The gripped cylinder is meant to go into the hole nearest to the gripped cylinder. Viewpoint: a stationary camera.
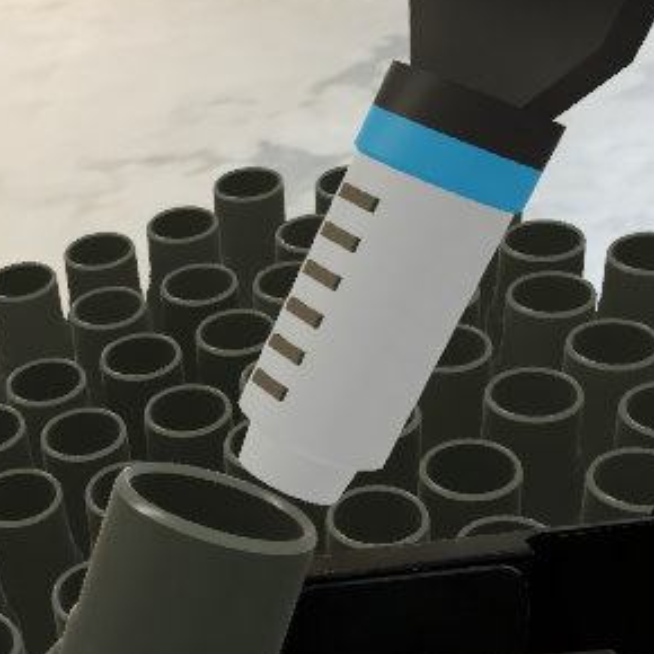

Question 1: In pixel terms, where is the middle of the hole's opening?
(217, 500)
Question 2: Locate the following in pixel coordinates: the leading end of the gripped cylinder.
(287, 478)
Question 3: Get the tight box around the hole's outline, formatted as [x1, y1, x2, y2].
[129, 465, 307, 539]
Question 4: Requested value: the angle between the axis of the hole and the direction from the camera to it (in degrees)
74 deg
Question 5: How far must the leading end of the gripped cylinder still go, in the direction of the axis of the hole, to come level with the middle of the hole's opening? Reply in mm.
5.8 mm
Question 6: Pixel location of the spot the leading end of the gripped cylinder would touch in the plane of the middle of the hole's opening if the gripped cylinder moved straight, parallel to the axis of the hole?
(269, 533)
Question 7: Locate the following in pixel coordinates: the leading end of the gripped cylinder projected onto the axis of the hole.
(234, 447)
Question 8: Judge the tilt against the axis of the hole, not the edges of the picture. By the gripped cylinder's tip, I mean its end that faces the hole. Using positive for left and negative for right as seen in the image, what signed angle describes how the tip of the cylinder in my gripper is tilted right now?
7°
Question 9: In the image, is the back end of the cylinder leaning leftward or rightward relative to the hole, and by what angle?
Rightward, 7°
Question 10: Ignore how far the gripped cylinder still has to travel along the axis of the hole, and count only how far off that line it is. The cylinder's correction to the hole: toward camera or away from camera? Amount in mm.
Away from camera, 5.4 mm.
